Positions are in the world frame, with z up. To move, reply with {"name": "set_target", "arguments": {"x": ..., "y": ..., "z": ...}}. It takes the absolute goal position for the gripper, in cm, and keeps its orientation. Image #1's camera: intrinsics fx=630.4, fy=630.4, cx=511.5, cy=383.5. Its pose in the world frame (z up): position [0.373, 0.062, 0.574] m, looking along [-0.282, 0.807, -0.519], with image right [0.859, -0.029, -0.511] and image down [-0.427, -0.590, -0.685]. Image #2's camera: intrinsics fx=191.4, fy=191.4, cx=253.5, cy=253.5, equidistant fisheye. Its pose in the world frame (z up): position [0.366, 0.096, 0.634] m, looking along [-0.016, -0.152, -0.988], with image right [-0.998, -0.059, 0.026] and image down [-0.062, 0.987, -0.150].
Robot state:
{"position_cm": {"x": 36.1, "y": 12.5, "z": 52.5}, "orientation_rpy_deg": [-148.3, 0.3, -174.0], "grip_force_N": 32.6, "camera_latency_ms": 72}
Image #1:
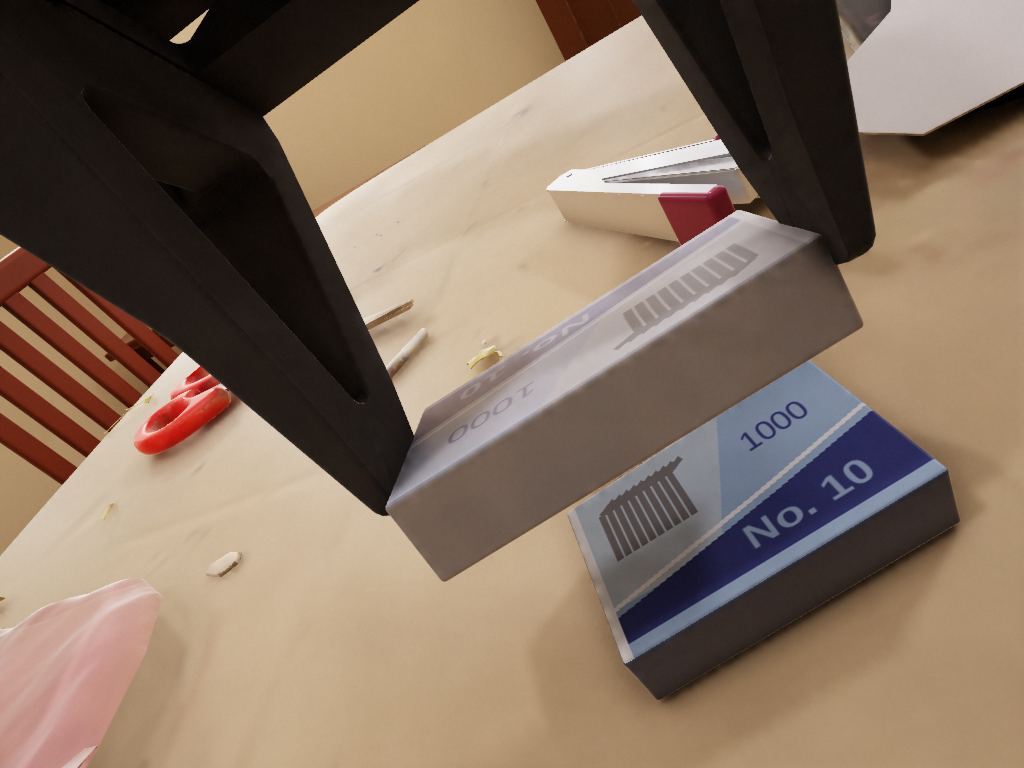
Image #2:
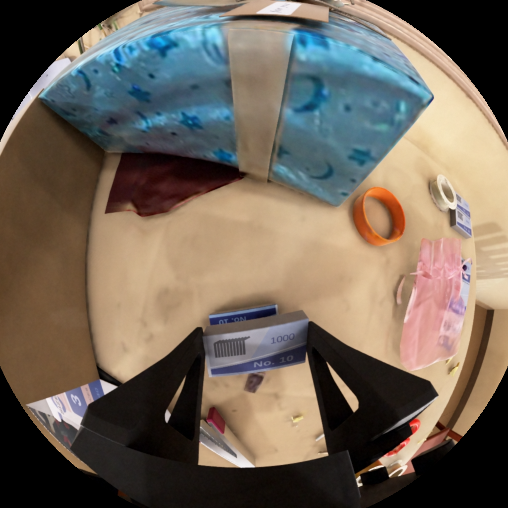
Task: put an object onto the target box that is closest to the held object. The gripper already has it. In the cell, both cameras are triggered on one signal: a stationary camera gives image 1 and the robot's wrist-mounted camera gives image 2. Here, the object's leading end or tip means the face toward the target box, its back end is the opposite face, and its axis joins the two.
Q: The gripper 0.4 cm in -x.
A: {"name": "set_target", "arguments": {"x": 35.7, "y": 12.5, "z": 52.5}}

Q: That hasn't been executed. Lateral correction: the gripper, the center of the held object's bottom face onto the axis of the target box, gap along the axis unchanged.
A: {"name": "set_target", "arguments": {"x": 36.7, "y": 12.5, "z": 52.5}}

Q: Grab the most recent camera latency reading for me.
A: 72 ms
